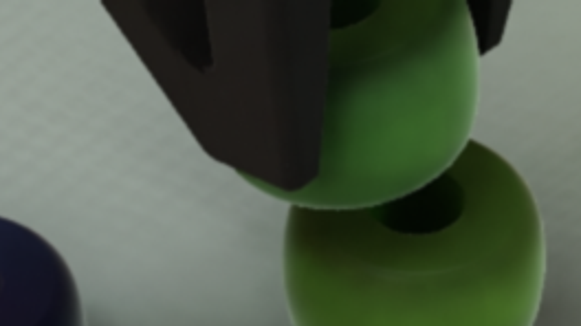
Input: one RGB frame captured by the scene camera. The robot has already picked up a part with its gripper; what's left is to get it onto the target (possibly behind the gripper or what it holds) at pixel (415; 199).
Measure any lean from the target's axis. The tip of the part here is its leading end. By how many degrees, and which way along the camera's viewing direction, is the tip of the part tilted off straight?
4° toward the camera

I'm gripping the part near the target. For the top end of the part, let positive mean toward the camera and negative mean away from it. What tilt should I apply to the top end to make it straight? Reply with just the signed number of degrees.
4

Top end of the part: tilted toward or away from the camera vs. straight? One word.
away

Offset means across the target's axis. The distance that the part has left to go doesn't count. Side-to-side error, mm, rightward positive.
-7 mm

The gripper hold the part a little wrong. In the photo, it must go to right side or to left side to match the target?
Right side

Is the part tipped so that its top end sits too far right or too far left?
left
